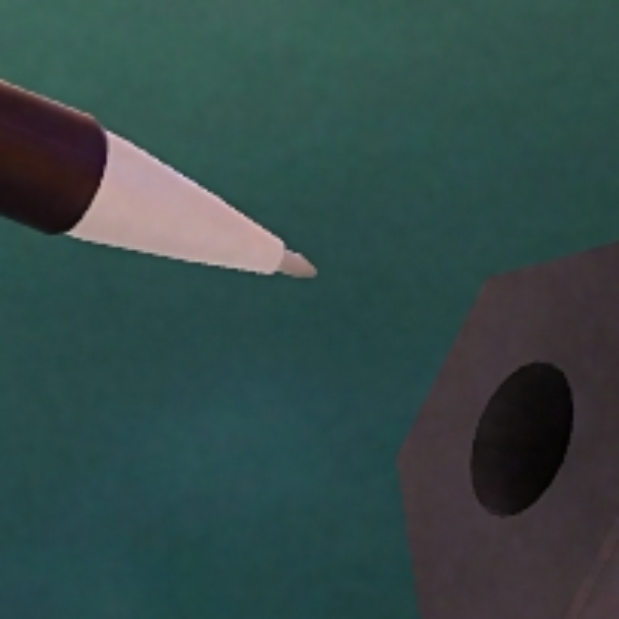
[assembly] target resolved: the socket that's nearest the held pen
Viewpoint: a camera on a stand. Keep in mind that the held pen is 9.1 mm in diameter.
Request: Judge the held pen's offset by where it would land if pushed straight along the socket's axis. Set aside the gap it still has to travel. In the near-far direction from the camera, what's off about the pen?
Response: It's too far from the camera.
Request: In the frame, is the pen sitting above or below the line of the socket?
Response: Above
